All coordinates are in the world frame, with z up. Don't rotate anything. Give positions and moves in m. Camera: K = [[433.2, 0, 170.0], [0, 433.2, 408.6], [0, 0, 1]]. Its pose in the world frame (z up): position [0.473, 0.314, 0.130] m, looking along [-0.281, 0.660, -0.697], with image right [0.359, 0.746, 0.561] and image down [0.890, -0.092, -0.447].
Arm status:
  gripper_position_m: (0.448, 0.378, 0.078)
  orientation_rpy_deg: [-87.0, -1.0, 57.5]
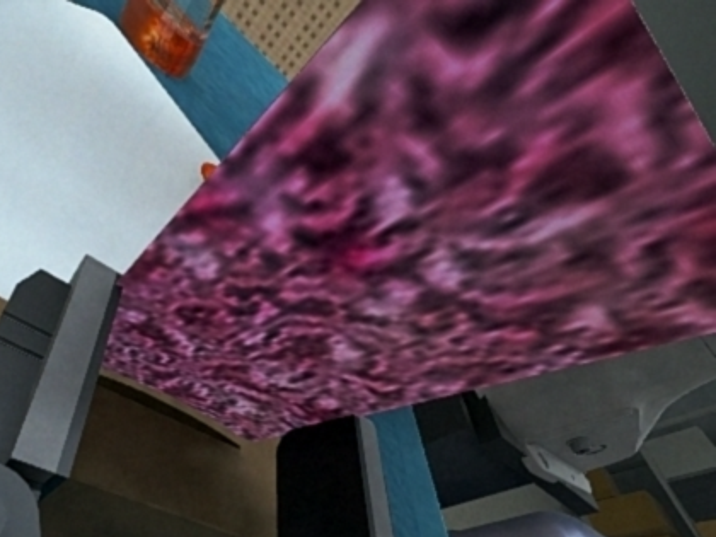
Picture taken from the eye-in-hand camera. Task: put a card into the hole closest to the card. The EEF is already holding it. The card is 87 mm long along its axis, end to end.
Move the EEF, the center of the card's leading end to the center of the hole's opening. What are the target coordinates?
(0.448, 0.378, 0.075)
